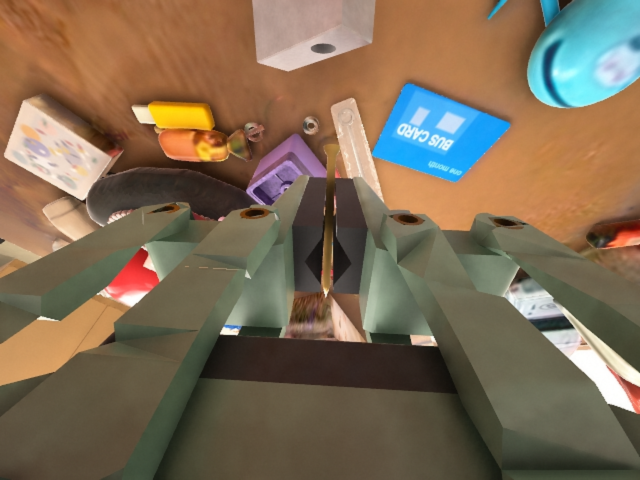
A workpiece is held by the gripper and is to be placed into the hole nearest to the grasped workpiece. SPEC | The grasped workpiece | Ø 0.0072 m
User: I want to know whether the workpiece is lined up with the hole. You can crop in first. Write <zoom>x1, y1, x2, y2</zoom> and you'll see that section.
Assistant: <zoom>160, 0, 450, 290</zoom>
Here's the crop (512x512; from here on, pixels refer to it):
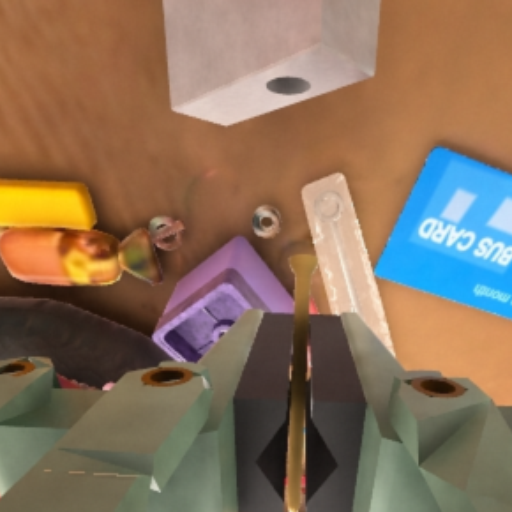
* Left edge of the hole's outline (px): (266, 86)
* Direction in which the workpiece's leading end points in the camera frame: [0.04, -0.99, -0.11]
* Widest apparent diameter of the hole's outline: 45 px
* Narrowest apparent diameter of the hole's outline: 18 px
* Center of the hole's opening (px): (288, 86)
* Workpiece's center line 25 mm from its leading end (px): (299, 361)
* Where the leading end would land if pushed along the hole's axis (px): (309, 80)
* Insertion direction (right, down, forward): [0.01, -0.93, -0.38]
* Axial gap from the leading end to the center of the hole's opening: 35.1 mm
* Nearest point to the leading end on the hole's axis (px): (286, 258)

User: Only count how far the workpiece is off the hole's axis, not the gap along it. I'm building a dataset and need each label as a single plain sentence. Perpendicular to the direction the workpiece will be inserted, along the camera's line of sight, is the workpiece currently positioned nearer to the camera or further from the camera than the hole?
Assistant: It is positioned nearer to the camera.

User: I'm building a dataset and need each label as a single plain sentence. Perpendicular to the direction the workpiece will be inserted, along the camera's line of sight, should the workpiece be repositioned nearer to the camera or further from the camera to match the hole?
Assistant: It should be repositioned further from the camera.
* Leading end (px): (303, 258)

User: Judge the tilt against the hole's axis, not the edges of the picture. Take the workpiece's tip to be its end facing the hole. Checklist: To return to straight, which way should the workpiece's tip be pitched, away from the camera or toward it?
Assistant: The tip should be pitched 16° toward the camera.
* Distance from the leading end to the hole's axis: 5.4 mm
